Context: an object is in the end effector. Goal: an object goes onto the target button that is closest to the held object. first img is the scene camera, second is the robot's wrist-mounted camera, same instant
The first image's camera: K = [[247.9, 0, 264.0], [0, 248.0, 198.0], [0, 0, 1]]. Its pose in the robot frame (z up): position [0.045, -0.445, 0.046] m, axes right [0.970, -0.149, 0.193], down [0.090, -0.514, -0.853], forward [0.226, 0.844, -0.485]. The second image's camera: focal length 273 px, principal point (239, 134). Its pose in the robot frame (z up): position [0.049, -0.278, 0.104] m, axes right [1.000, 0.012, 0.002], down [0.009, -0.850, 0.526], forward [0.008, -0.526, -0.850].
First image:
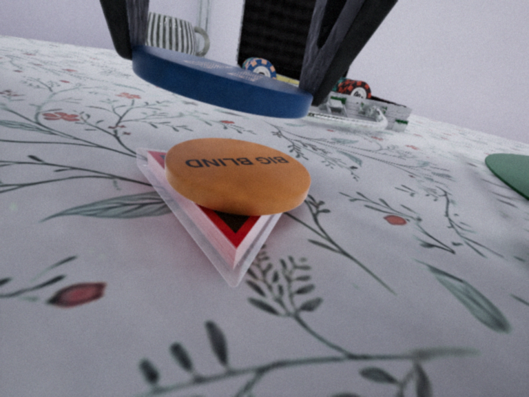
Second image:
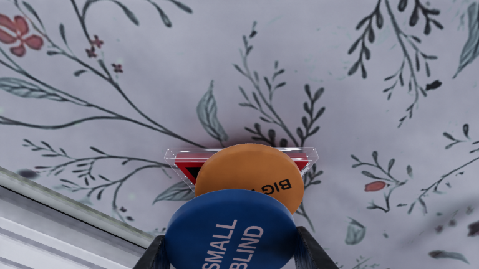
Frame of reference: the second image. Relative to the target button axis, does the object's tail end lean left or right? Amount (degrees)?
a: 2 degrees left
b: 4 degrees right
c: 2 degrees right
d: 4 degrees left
b

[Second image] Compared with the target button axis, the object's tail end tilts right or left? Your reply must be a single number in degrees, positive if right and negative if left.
+4

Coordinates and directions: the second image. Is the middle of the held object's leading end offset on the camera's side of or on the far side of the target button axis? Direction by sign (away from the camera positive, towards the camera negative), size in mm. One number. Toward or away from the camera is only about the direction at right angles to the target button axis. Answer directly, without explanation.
+0.1

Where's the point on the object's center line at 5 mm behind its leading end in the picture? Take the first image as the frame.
(230, 73)

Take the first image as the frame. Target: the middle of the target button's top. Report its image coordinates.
(241, 161)

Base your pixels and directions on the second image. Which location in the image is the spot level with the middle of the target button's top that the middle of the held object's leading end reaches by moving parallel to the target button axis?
(232, 195)

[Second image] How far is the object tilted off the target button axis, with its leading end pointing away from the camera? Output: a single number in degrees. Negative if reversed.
0

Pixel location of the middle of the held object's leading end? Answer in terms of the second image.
(231, 235)

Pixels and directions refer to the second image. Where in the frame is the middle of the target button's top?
(249, 195)

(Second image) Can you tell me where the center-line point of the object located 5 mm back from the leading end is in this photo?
(232, 246)

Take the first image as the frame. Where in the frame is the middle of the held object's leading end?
(226, 91)

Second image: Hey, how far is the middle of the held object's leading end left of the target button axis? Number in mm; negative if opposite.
+7.6

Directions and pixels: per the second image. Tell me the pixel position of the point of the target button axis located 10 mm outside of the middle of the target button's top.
(250, 212)

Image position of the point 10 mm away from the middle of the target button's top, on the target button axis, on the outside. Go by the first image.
(246, 132)

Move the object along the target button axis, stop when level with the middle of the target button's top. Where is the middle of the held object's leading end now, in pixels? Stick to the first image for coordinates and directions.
(219, 158)

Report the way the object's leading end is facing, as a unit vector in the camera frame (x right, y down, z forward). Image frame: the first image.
[-0.25, 0.84, 0.48]

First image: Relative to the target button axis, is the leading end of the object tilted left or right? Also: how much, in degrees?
Left, 4 degrees
